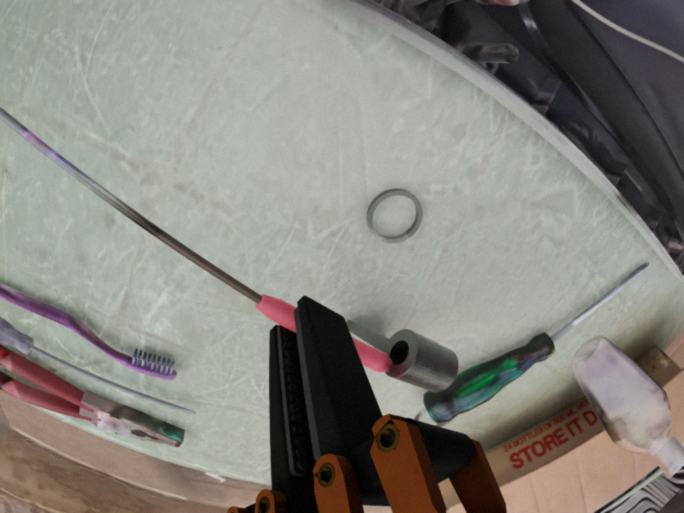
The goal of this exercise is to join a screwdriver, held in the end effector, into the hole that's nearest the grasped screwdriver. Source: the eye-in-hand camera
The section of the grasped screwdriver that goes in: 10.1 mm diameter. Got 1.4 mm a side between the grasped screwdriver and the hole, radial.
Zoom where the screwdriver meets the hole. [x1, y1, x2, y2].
[340, 320, 440, 420]
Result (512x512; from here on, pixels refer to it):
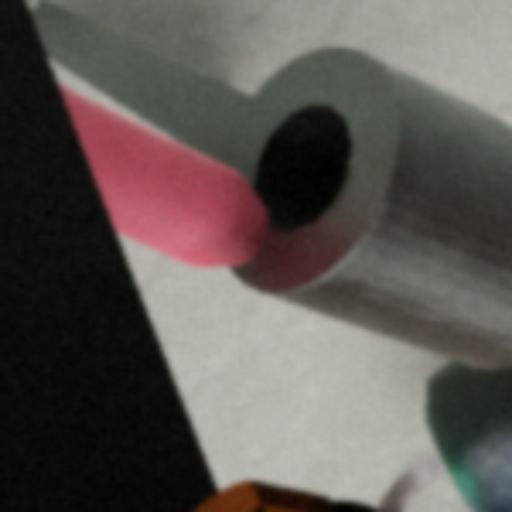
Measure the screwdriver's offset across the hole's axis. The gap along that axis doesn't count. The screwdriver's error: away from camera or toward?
Away from the camera.
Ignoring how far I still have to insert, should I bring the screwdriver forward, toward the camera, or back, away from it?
I should bring it forward.
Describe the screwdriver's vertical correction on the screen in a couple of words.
Move it up
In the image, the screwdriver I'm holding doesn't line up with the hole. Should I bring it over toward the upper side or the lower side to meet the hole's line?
upper
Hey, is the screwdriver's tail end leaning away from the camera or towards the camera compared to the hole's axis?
towards
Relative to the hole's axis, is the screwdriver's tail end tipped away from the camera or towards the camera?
towards
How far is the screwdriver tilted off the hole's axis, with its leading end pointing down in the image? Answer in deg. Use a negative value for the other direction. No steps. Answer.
4
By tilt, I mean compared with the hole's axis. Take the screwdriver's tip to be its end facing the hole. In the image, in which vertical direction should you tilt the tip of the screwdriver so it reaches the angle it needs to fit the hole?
Up
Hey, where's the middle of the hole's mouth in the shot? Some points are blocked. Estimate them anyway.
(301, 167)
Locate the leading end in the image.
(240, 231)
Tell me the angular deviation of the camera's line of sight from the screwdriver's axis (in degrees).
46
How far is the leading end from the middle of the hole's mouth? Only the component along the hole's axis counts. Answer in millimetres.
1.0 mm
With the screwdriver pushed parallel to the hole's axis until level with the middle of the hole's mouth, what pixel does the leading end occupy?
(247, 234)
